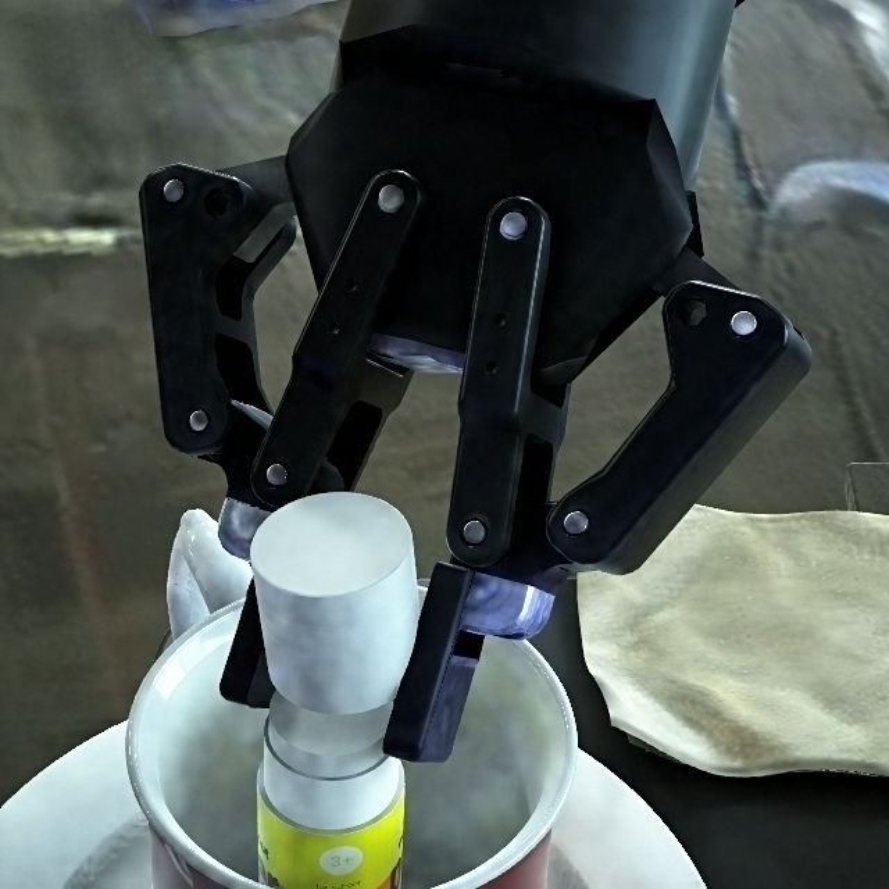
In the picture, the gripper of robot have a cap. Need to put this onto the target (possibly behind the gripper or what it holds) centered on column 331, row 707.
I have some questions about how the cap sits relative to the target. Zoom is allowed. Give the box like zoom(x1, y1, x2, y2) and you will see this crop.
zoom(210, 520, 510, 820)
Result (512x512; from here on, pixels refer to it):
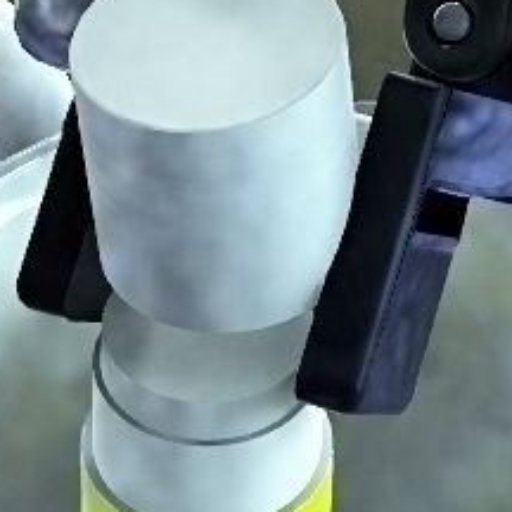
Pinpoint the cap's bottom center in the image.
(233, 238)
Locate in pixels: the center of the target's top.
(208, 320)
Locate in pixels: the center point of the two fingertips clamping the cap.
(214, 357)
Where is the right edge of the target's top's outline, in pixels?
(315, 321)
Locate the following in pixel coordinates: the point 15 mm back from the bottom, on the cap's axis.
(220, 140)
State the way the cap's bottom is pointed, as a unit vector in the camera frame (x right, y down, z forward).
[0.07, 0.79, 0.61]
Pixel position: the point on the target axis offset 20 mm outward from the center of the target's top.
(209, 195)
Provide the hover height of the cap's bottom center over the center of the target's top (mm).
12.0
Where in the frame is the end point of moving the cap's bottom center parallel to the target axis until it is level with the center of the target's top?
(232, 312)
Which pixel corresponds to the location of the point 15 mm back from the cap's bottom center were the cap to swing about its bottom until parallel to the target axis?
(234, 141)
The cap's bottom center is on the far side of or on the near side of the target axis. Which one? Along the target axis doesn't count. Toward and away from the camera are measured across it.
Far side
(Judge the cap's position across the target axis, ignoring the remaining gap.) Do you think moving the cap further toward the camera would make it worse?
No
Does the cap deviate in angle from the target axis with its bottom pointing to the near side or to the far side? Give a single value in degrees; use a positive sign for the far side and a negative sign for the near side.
-1.2
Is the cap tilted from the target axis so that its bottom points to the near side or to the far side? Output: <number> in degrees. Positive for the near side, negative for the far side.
1.2
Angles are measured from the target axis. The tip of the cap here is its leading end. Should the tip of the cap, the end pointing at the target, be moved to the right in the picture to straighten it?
No
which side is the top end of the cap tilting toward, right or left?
left
